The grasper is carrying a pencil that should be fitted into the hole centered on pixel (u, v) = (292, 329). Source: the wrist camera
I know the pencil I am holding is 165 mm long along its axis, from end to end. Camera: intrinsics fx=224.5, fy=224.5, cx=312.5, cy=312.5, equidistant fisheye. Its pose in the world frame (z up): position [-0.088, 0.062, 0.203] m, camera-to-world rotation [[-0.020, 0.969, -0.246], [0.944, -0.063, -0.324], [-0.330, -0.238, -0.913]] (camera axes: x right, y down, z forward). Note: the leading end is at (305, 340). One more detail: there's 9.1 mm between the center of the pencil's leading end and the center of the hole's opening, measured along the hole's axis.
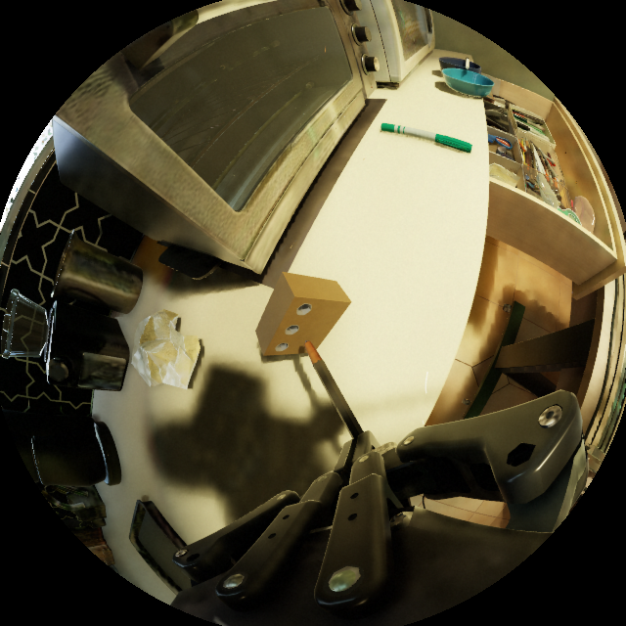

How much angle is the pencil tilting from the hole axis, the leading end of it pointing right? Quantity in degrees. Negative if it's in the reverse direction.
-2

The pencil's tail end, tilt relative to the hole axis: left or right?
right

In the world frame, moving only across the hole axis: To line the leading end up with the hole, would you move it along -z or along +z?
+z

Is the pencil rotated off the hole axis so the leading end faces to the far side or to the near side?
near side

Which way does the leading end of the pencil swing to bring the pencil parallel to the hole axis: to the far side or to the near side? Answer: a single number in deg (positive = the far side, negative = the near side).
5

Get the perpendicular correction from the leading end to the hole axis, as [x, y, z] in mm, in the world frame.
[0.9, -4.0, 5.6]

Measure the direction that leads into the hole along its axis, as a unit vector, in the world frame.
[-0.82, -0.52, -0.24]

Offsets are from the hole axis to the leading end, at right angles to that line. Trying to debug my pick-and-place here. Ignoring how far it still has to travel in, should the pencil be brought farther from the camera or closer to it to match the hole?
Closer

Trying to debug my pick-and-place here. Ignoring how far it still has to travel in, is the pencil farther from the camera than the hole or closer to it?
Farther

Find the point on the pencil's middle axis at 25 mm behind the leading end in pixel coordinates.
(322, 371)

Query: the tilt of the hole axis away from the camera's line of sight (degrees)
56

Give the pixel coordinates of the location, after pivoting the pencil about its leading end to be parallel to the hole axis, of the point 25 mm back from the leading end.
(321, 371)

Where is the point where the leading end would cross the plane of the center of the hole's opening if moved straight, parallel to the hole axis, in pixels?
(300, 329)
